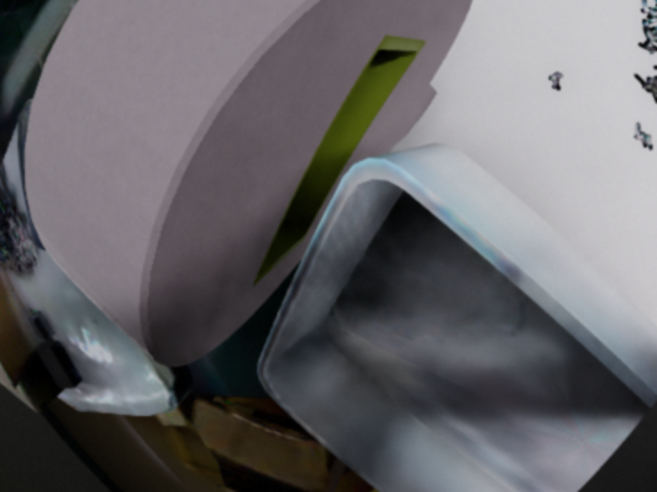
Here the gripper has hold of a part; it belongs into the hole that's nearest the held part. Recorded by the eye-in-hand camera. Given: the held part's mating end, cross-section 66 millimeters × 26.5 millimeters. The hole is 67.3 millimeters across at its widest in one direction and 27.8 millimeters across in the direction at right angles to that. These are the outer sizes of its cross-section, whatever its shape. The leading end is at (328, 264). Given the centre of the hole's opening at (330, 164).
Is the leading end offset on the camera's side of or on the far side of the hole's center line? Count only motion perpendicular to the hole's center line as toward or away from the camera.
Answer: Camera's side
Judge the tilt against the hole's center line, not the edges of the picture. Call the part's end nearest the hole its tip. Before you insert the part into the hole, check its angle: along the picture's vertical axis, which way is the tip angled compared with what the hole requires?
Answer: Up
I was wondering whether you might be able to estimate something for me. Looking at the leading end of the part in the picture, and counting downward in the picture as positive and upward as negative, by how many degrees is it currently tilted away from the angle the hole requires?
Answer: -4°
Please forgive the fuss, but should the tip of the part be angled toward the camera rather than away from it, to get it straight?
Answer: Yes
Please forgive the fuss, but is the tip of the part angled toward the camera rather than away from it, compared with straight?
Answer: No
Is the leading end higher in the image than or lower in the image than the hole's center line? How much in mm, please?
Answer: Lower, 18.6 mm
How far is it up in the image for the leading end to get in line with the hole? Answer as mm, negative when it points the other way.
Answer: 18.6
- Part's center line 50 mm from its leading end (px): (509, 419)
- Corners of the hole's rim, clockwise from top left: (378, 49), (418, 51), (305, 235), (257, 278)
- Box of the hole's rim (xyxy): [257, 49, 418, 278]
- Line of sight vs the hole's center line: 76°
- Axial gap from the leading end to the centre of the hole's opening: 16.6 mm
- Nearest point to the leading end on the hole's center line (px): (382, 202)
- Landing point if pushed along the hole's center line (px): (267, 219)
